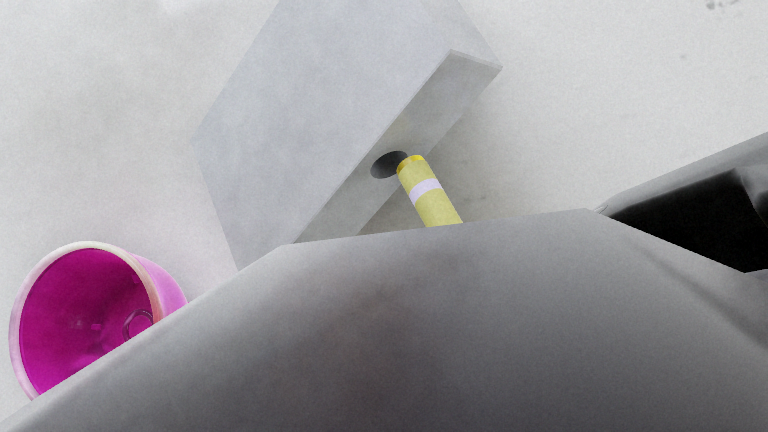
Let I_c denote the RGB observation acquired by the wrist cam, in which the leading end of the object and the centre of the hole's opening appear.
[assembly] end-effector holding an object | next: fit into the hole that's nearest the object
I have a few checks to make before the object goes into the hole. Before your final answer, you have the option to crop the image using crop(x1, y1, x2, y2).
crop(330, 60, 510, 240)
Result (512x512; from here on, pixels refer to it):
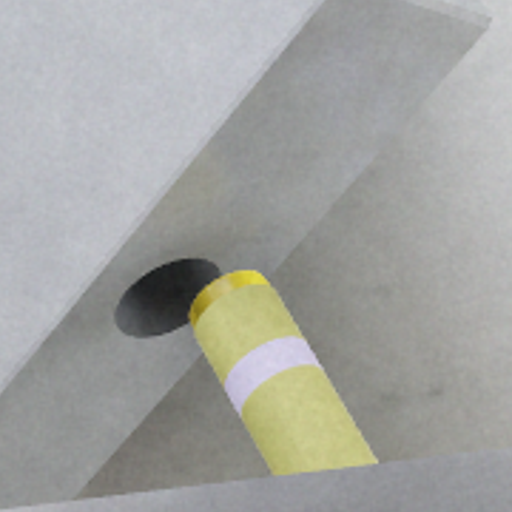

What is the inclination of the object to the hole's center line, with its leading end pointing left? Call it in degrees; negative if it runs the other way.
+1

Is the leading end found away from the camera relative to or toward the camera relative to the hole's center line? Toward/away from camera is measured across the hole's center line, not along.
Toward

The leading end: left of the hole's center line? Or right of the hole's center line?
Right
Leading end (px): (225, 297)
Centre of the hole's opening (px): (168, 298)
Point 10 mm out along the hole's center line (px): (213, 383)
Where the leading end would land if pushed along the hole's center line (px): (201, 253)
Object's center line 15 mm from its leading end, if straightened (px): (298, 430)
